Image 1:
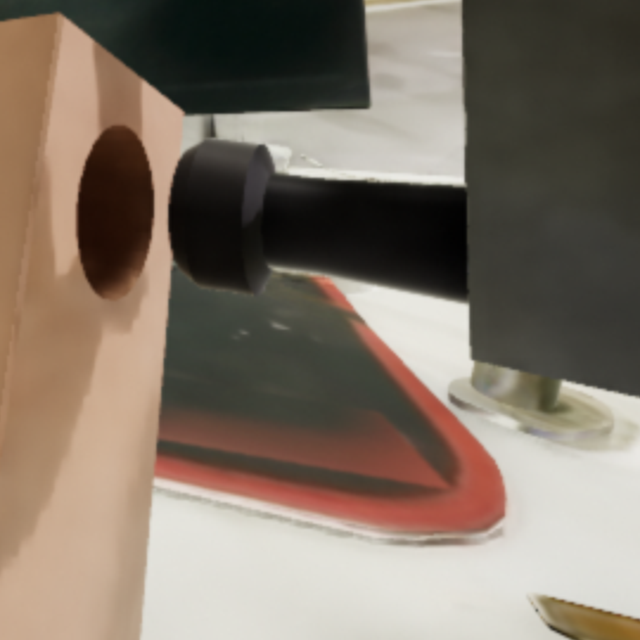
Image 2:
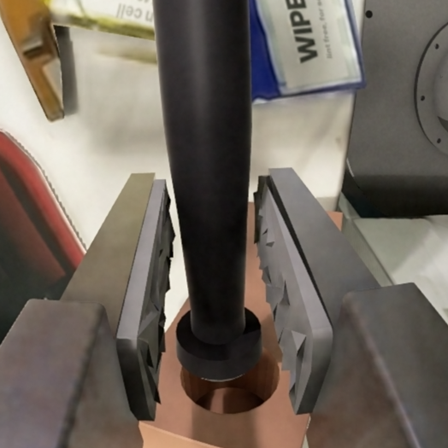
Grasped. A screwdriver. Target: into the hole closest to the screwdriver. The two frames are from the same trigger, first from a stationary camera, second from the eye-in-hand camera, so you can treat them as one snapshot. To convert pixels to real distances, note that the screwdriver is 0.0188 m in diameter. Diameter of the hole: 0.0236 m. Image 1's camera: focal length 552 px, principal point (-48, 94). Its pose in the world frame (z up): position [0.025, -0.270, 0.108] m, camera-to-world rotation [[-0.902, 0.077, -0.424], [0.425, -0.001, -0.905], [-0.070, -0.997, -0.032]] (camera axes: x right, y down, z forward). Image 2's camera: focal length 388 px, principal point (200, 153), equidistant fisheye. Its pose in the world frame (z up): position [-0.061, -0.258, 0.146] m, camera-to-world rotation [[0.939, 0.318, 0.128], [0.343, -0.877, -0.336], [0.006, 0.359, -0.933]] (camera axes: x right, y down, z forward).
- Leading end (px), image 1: (190, 209)
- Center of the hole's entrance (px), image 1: (119, 211)
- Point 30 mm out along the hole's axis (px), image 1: (400, 243)
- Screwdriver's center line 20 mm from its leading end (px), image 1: (385, 234)
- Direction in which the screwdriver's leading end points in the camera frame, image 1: [-0.75, 0.01, 0.66]
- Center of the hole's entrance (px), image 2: (230, 373)
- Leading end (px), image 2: (219, 353)
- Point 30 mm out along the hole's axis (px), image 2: (229, 280)
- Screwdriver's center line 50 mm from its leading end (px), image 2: (207, 138)
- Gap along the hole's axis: 8.6 mm
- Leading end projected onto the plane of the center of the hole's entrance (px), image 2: (220, 375)
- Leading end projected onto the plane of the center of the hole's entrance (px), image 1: (126, 202)

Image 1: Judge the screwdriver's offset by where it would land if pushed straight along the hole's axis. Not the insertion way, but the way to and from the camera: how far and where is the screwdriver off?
2.1 mm too far from the camera

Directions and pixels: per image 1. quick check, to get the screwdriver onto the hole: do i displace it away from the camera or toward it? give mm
toward the camera, 2.1 mm

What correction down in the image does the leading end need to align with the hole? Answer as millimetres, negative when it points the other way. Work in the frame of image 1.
1.2

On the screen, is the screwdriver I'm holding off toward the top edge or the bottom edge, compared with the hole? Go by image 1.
top
